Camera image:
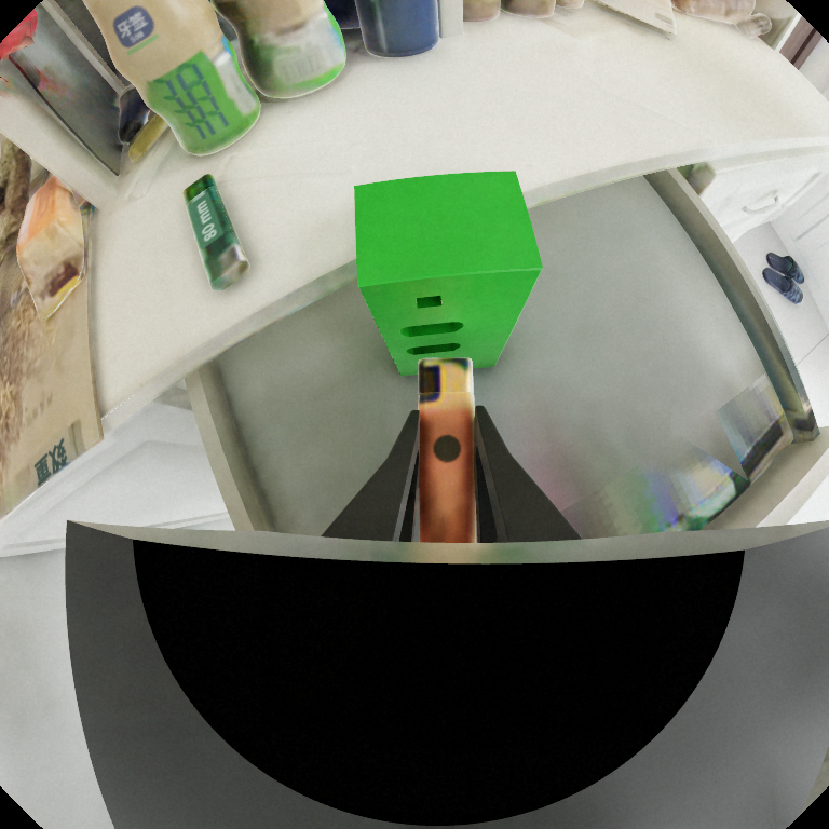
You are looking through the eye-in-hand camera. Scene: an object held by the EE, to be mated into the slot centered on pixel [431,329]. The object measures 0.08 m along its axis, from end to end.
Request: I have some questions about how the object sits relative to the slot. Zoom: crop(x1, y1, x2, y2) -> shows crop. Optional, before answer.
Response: crop(240, 250, 560, 570)
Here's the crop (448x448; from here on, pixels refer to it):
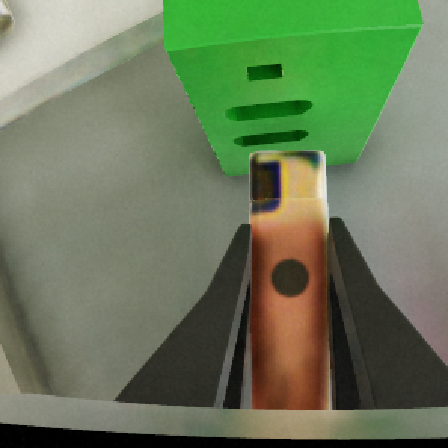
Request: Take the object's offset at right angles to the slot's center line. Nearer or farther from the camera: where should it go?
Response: nearer
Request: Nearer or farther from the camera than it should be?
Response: farther
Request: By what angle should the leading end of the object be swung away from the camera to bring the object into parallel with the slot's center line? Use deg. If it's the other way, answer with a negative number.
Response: +1
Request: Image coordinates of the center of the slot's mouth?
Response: [268, 110]
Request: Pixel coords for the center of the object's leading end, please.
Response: [287, 153]
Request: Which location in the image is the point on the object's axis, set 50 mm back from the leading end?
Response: [290, 325]
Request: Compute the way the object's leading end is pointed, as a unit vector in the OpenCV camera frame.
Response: [-0.01, -0.99, 0.11]
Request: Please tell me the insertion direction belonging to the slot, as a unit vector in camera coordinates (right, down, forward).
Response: [-0.09, -0.99, 0.14]
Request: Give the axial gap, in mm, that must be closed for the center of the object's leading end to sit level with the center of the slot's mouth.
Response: 9.4 mm
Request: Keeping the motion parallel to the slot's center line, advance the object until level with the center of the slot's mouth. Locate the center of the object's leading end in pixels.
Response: [283, 123]
